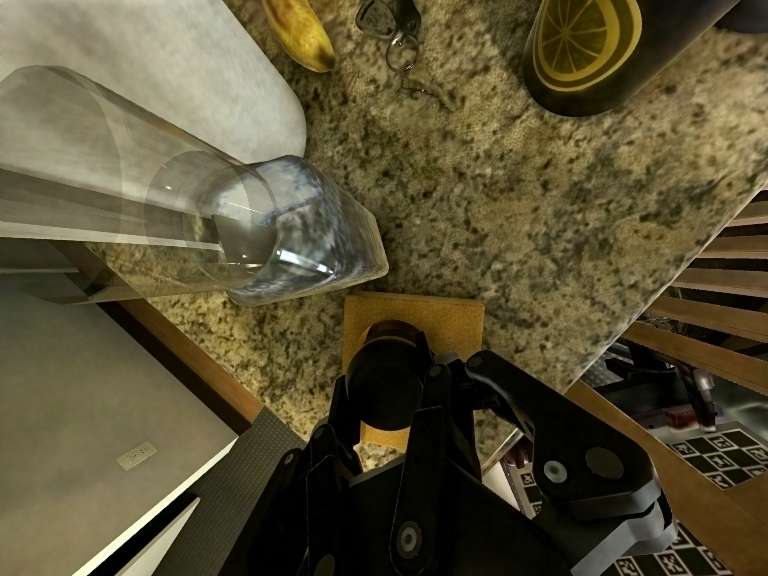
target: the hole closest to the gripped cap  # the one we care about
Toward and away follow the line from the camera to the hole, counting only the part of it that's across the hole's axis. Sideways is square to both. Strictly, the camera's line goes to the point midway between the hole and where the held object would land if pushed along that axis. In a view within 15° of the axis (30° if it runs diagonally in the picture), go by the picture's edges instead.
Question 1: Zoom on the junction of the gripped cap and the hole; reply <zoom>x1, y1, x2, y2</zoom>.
<zoom>350, 280, 480, 410</zoom>
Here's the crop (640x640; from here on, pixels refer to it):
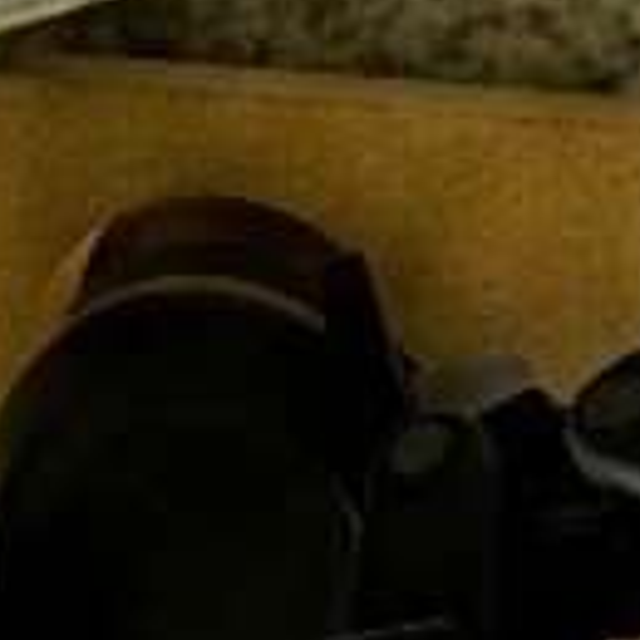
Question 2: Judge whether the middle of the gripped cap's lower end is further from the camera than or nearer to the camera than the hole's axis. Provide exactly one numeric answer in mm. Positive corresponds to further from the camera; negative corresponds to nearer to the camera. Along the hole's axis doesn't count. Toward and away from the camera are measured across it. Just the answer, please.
+0.2
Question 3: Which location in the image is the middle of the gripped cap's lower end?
(205, 397)
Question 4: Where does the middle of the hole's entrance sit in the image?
(211, 386)
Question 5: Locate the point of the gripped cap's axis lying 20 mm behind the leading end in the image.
(197, 468)
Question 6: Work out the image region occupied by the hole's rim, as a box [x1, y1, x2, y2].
[27, 194, 408, 572]
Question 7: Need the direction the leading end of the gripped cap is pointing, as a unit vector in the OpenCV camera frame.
[0.08, -0.16, 0.98]
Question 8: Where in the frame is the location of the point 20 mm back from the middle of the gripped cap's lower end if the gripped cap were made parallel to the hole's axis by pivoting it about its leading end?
(176, 455)
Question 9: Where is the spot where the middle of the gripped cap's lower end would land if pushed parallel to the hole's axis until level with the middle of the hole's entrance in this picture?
(210, 387)
